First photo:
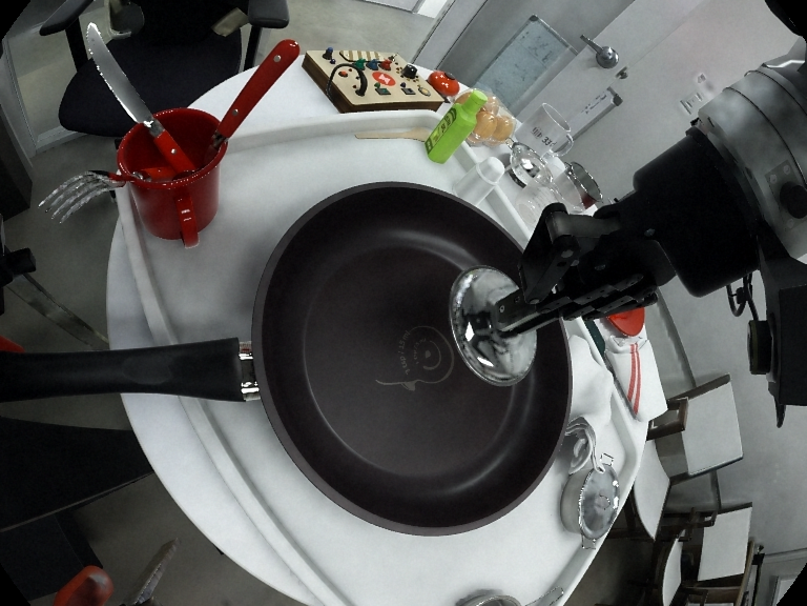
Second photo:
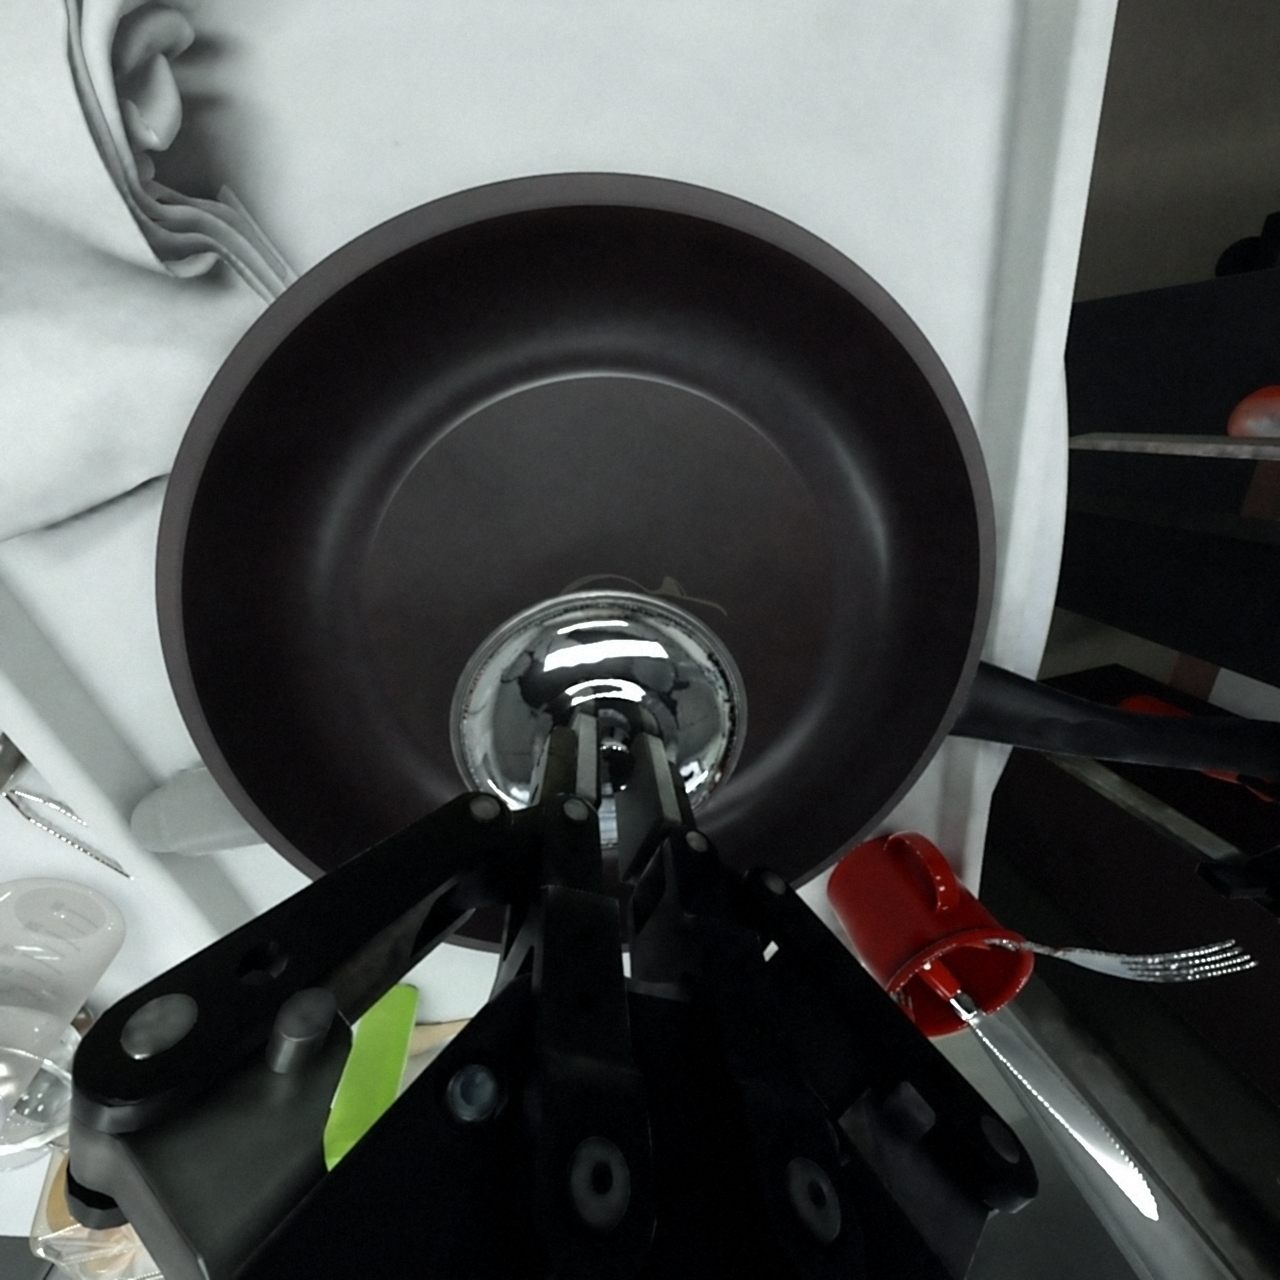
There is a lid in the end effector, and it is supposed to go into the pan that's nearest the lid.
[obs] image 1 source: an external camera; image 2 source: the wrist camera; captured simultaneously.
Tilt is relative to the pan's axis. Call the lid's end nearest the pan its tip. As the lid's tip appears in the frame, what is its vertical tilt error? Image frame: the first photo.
Tip tilted up
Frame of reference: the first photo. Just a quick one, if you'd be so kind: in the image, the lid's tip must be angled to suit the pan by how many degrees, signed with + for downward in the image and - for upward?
+4°
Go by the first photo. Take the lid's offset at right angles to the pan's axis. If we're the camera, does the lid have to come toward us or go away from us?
toward us
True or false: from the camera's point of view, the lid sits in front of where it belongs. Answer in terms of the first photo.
False
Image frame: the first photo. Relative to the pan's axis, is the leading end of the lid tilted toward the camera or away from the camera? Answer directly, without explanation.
toward
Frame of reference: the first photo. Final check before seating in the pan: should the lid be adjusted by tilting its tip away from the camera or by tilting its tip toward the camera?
It should be adjusted by tilting its tip 2° away from the camera.
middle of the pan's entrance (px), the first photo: (455, 338)
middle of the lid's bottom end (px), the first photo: (496, 324)
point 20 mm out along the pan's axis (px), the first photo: (470, 331)
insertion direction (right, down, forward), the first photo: [-0.45, 0.36, 0.82]
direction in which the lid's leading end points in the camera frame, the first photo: [-0.50, 0.31, 0.81]
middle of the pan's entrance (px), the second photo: (630, 684)
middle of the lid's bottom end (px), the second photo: (603, 730)
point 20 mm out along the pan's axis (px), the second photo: (639, 711)
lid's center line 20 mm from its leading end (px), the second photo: (607, 765)
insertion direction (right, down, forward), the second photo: [-0.16, -0.40, 0.90]
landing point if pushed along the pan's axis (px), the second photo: (595, 680)
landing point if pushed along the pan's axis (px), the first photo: (469, 337)
